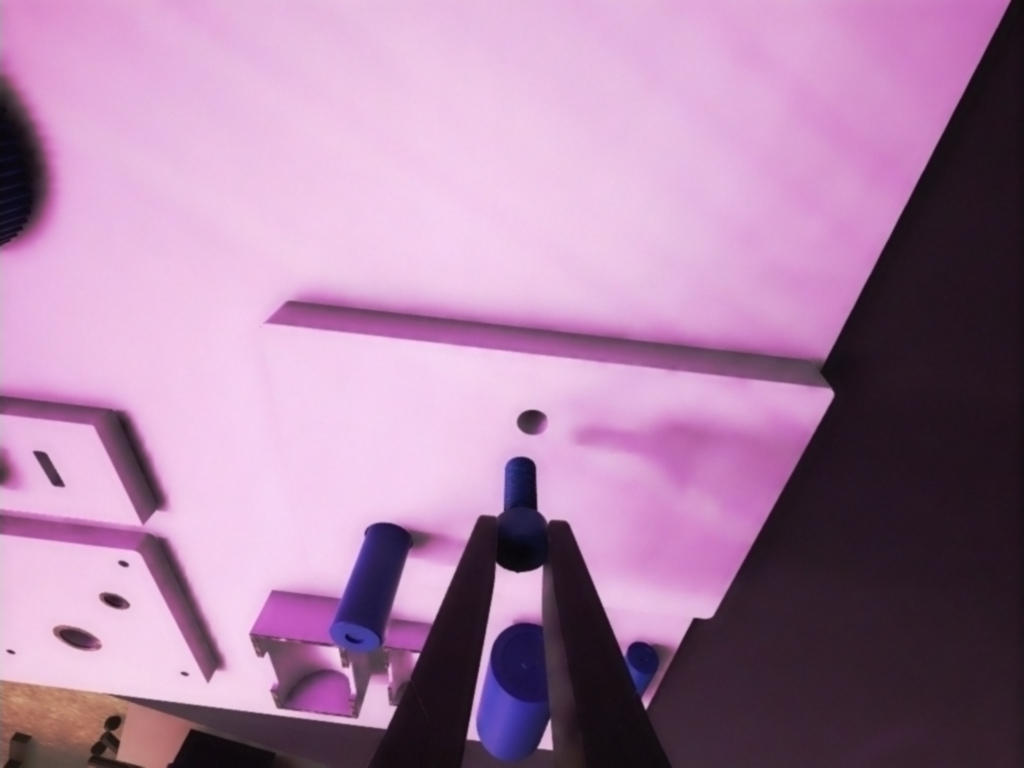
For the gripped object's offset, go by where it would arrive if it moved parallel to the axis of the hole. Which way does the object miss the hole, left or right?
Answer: left

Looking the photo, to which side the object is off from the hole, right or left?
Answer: Left

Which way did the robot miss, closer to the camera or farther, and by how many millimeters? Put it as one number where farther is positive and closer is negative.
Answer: +2.4 mm

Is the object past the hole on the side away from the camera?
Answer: Yes

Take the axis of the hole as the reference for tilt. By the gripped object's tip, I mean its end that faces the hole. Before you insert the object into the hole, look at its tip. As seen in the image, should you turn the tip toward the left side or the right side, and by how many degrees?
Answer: The right side, 3.7 degrees

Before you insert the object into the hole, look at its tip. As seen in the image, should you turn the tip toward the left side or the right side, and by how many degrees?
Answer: The right side, 3.7 degrees

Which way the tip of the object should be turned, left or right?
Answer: It should be turned to the right.

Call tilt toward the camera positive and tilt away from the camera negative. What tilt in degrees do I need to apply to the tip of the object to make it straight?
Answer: +2.2°
